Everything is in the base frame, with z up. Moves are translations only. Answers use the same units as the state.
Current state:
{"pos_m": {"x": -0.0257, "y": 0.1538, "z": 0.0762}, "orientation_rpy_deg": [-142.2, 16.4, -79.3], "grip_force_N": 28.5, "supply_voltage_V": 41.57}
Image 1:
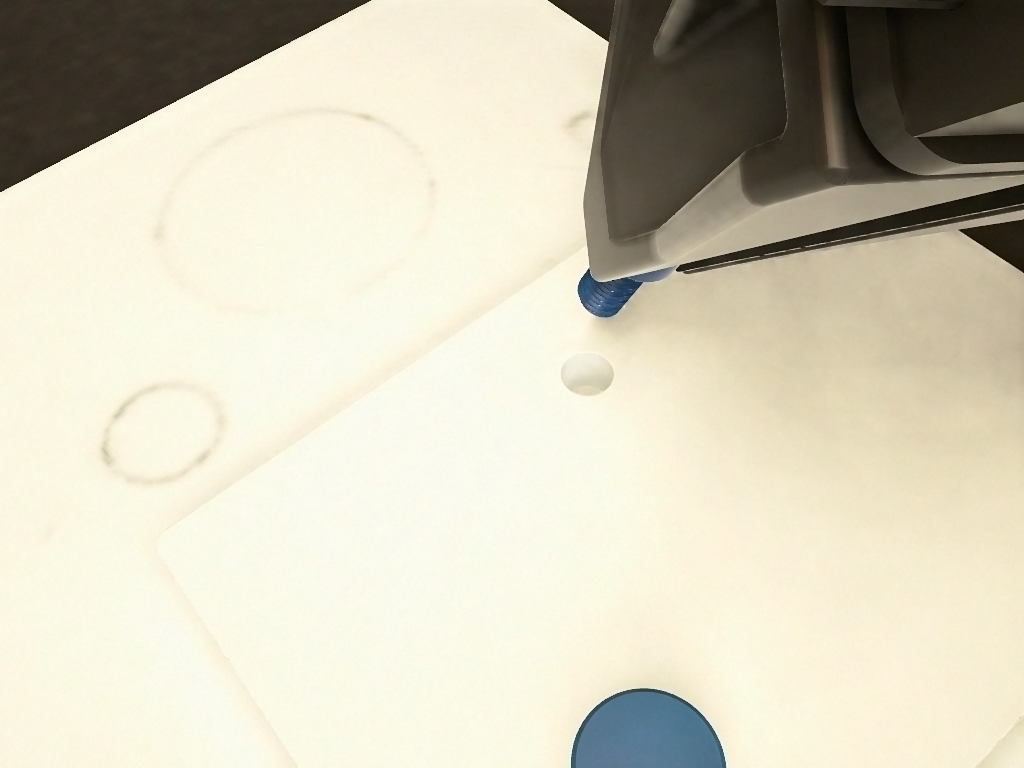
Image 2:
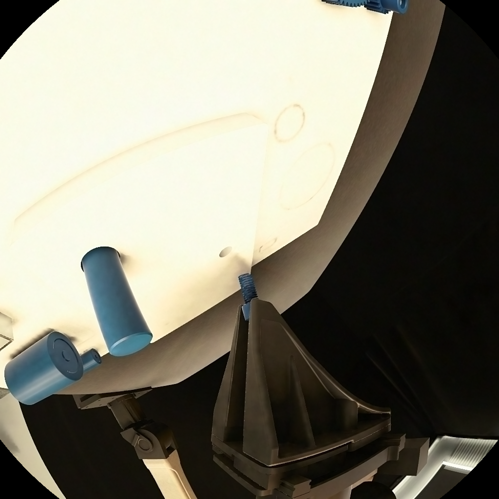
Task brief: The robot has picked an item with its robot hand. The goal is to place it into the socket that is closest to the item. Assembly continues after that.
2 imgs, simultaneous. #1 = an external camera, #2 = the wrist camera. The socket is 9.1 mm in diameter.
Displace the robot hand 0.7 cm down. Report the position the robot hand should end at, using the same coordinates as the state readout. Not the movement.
{"x": -0.0257, "y": 0.1538, "z": 0.0692}

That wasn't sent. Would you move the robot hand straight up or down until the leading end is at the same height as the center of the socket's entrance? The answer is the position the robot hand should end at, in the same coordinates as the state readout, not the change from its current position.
{"x": -0.0257, "y": 0.1538, "z": 0.0582}

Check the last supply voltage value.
41.57 V
